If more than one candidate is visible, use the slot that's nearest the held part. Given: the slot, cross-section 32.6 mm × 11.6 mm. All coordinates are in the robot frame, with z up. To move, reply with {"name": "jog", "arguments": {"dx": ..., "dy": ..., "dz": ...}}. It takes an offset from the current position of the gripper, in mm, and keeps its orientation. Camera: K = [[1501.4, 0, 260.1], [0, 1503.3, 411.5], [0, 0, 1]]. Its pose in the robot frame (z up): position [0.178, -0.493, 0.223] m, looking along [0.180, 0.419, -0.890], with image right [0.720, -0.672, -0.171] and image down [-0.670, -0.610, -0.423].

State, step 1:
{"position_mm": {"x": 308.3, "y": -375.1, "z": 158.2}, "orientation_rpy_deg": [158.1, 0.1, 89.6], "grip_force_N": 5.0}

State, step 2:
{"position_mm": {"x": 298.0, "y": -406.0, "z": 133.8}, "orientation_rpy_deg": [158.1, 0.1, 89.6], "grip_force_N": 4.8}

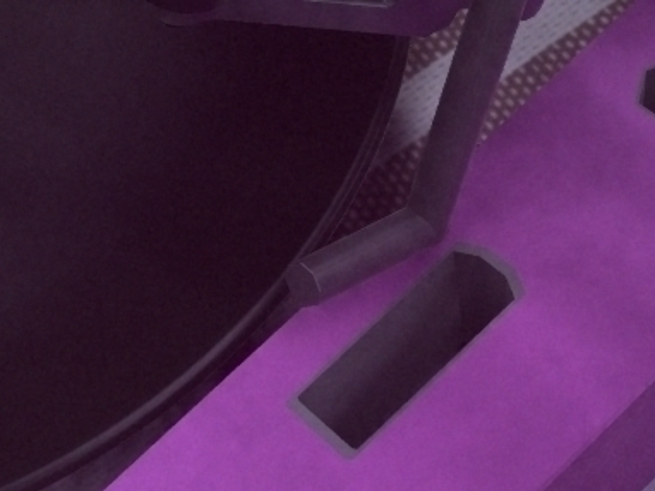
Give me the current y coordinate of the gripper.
-406.0 mm

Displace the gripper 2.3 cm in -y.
{"name": "jog", "arguments": {"dx": 0.0, "dy": -23.0, "dz": 0.0}}

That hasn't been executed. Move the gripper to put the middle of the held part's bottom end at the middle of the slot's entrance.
{"name": "jog", "arguments": {"dx": -1.8, "dy": -8.6, "dz": -9.0}}
